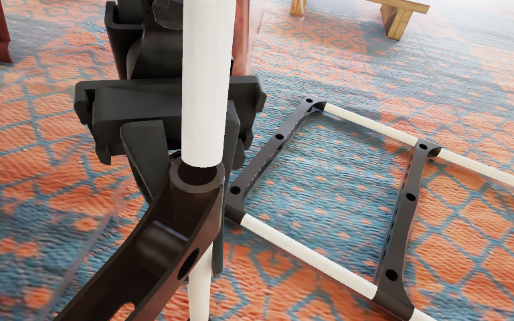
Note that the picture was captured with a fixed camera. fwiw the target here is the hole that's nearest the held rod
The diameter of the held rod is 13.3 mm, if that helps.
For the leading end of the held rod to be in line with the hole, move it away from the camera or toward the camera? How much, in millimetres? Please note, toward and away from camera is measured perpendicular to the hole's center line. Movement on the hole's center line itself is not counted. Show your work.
Leading end at [202, 156], hole at [197, 170]
Gap along the axis ≈ 7.4 mm
Pushed straight in, it lands at [201, 171]
Its miss has a component of 0.9 px toward the camera
Scale that way ≈ 2.13 px/mm
Offset = 0.9 / 2.13 = 0.4 mm
=> away, 0.4 mm

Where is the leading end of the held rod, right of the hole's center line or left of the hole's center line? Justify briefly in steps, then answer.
Leading end at [202, 156], hole at [197, 170]
Gap along the axis ≈ 7.4 mm
Pushed straight in, it lands at [201, 171]
Its miss has a component of 4.4 px right
Scale that way ≈ 2.91 px/mm
Offset = 4.4 / 2.91 = 1.5 mm
=> right

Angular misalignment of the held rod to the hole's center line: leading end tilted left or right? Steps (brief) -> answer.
Leading end at [202, 156]
30 mm back along its center line: [206, 65]
If it were straight, that would be at [202, 76]
The difference has a component of 4.4 px right
At about 3.73 px/mm, that's 4.4 / 3.73 = 1.2 mm
Its upper end leans asin(1.2 / 30) = 2° that way, so its leading end points left
=> left

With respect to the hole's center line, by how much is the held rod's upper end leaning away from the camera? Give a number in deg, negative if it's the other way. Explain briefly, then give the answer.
If it were straight, the held rod would be seen about 44° from end-on
It's seen about 61° from end-on
Its upper end leans 61 - 44 = 17° away from the camera, so its leading end points toward the camera
=> 17

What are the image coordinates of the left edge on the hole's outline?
[177, 170]

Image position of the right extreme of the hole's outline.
[217, 170]

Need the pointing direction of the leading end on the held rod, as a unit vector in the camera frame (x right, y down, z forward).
[-0.13, 0.86, 0.49]

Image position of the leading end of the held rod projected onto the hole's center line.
[197, 155]
